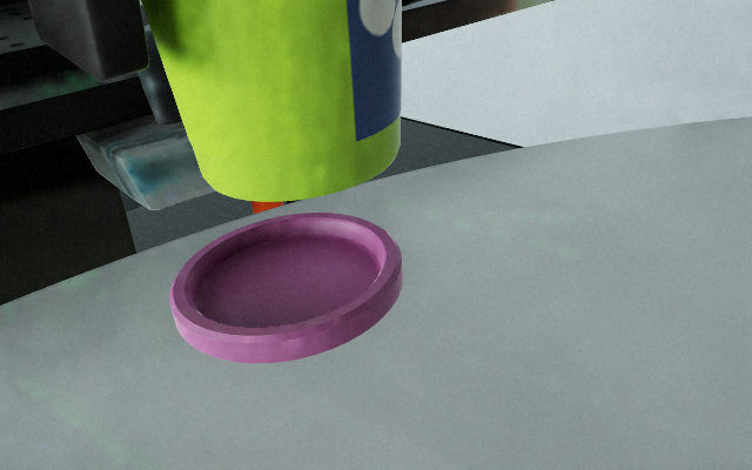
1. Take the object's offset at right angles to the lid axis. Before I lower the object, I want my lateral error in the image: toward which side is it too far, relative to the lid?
The right.

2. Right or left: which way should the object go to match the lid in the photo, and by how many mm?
Left, 7 mm

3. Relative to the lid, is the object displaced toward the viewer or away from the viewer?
Toward the viewer
